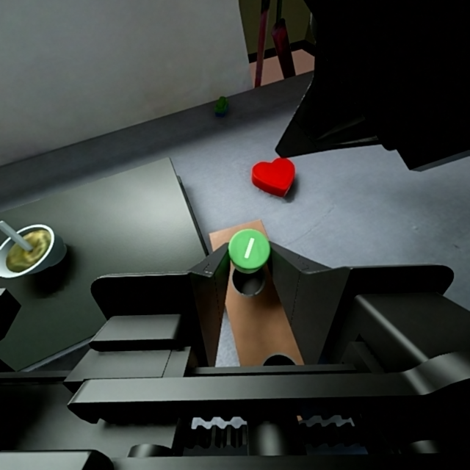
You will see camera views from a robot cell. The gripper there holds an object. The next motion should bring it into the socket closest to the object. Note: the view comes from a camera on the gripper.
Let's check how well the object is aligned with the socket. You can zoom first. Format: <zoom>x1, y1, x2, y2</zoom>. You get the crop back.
<zoom>200, 220, 310, 330</zoom>
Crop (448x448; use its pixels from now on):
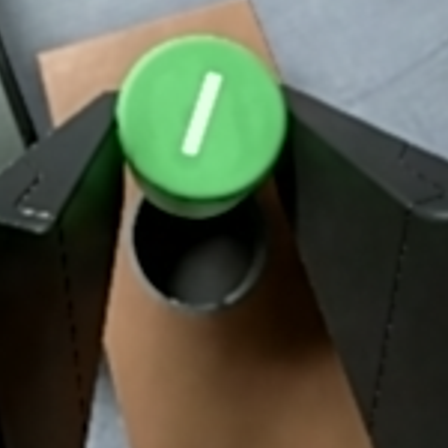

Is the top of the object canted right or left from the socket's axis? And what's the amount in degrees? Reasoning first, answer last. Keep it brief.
Bottom at [193, 149]
20 mm back along its center line: [199, 125]
If it were straight, that would be at [199, 124]
The difference has a component of 0.0 px right
At about 5.6 px/mm, that's 0.0 / 5.6 = 0.0 mm
Its top leans asin(0.0 / 20) = 0° that way
=> 0°

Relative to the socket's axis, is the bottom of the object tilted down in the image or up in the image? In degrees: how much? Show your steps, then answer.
Bottom at [193, 149]
20 mm back along its center line: [199, 125]
If it were straight, that would be at [199, 124]
The difference has a component of 1.8 px down in the image
At about 5.47 px/mm, that's 1.8 / 5.47 = 0.3 mm
Its top leans asin(0.3 / 20) = 1° that way, so its bottom points up in the image
=> Up, 1°

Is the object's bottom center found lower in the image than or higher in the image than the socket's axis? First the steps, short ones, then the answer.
Bottom at [193, 149], socket at [199, 234]
Gap along the axis ≈ 9.0 mm
Pushed straight in, it lands at [191, 158]
Its miss has a component of 76.5 px up in the image
Scale that way ≈ 4.62 px/mm
Offset = 76.5 / 4.62 = 16.6 mm
=> Higher

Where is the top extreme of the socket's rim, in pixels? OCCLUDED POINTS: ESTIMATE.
[196, 167]

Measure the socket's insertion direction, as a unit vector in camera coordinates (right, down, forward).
[0.03, 0.37, 0.93]

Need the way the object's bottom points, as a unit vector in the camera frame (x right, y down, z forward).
[0.03, 0.36, 0.93]
